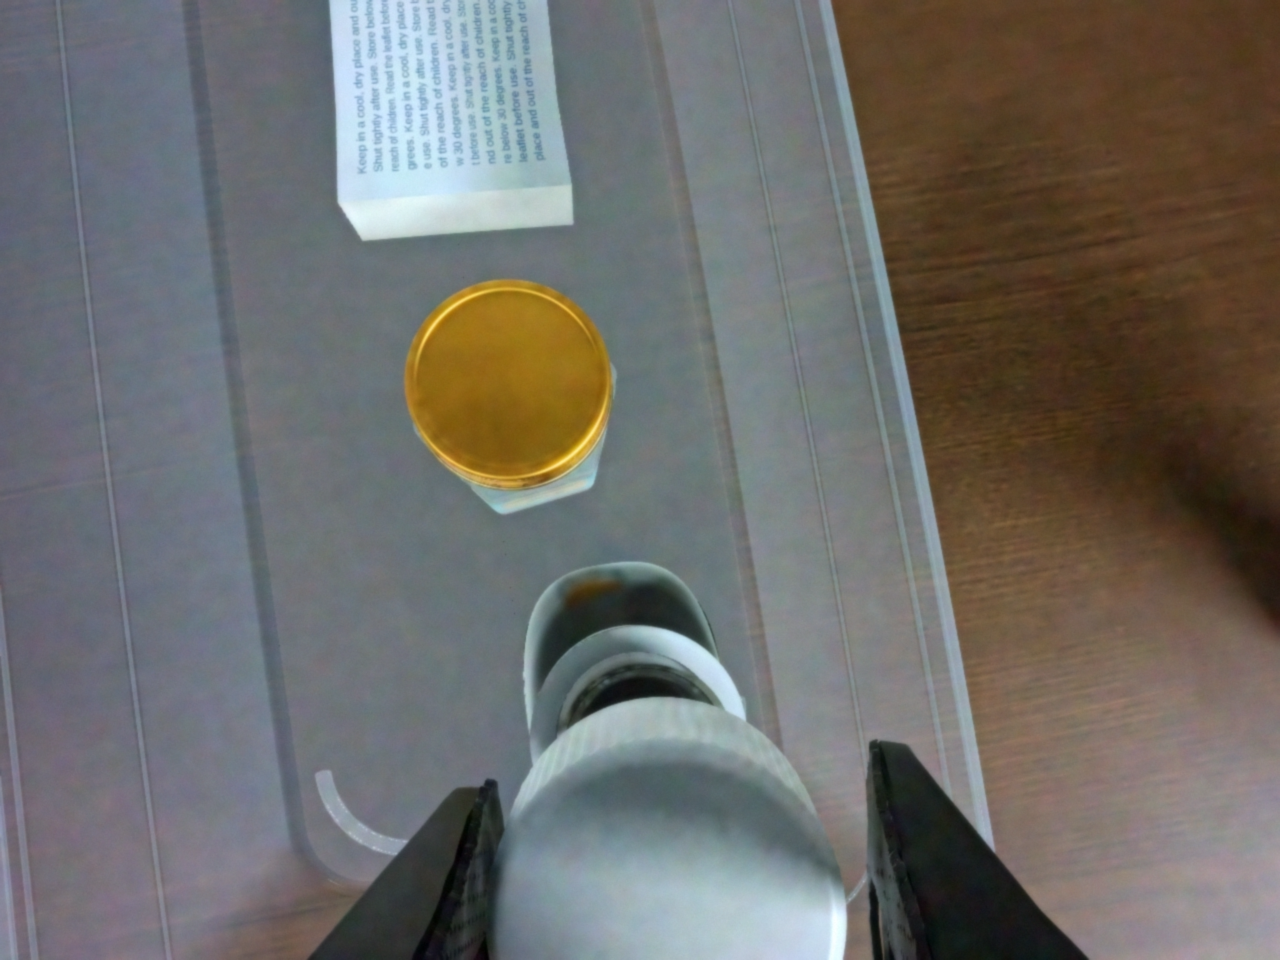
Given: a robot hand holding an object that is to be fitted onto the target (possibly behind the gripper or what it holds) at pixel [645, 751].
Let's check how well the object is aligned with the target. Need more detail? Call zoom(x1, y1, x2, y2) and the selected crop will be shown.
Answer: zoom(450, 510, 900, 960)
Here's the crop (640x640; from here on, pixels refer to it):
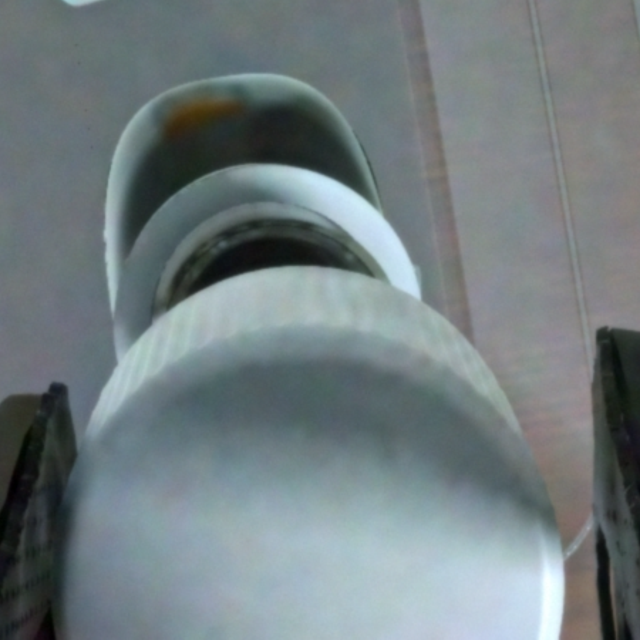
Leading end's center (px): (302, 486)
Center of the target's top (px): (278, 343)
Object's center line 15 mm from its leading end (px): (306, 582)
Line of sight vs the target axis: 9 deg
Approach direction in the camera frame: [-0.06, 0.13, 0.99]
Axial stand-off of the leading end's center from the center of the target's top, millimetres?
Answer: Can't tell exactly when looking along the axis: probably 19 to 33 mm. A side view would settle it.
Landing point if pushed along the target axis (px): (278, 414)
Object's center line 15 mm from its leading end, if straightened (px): (323, 549)
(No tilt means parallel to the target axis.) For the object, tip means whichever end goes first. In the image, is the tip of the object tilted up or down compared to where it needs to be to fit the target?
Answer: up
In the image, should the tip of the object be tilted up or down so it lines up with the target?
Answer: down
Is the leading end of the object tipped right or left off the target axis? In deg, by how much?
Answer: Right, 4 deg
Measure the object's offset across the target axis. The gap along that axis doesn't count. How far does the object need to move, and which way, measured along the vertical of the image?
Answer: 6 mm toward the top
